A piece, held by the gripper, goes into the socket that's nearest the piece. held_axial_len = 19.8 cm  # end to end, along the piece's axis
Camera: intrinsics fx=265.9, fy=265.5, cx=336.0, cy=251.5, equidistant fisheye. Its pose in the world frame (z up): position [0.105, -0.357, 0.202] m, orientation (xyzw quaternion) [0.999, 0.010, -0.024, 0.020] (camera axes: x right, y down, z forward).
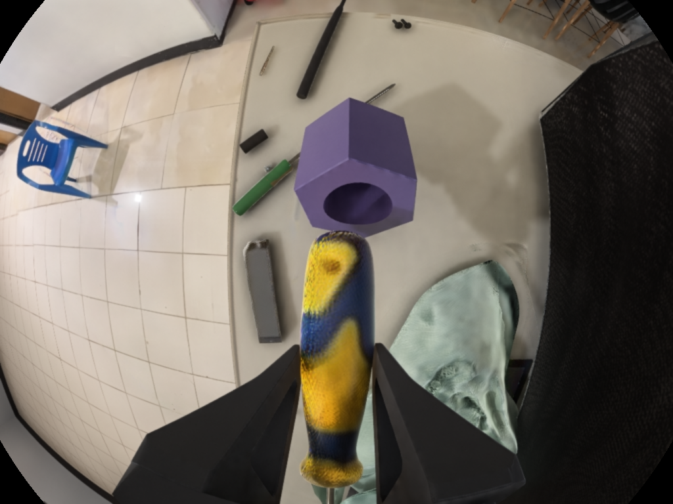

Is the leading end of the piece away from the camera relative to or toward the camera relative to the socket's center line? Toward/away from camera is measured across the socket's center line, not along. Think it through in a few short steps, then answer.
Leading end at [341, 237], socket at [358, 206]
Gap along the axis ≈ 14.8 mm
Pushed straight in, it lands at [342, 210]
Its miss has a component of 4.9 px away from the camera
Scale that way ≈ 1.24 px/mm
Offset = 4.9 / 1.24 = 4.0 mm
Answer: Away
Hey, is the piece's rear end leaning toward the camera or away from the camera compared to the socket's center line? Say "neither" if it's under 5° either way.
Away
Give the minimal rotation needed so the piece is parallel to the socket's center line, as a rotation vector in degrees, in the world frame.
[-7, 0, 0]
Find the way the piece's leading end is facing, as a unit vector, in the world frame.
[0.00, 0.93, -0.38]
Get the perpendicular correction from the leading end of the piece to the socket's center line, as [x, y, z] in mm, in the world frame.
[7.5, 1.9, 3.5]
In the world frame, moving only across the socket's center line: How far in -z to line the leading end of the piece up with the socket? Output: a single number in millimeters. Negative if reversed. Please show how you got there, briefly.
Move right ≈ 7.5 mm, along [1.00, 0.00, 0.00]
Move away from the camera ≈ -4.0 mm, along [0.00, -0.48, -0.87]
z: 7.5 × 0.0 + -4.0 × -0.87 = 3.5 mm
Answer: -3.5
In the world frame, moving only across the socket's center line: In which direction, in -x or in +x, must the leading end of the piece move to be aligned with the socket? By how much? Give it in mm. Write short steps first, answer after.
Move right ≈ 7.5 mm, along [1.00, 0.00, 0.00]
Move away from the camera ≈ -4.0 mm, along [0.00, -0.48, -0.87]
x: 7.5 × 1.0 + -4.0 × 0.0 = 7.5 mm
Answer: 7.5 mm +x
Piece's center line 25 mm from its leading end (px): [339, 292]
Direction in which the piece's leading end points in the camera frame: [0.04, -0.94, 0.34]
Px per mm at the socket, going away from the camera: 1.3
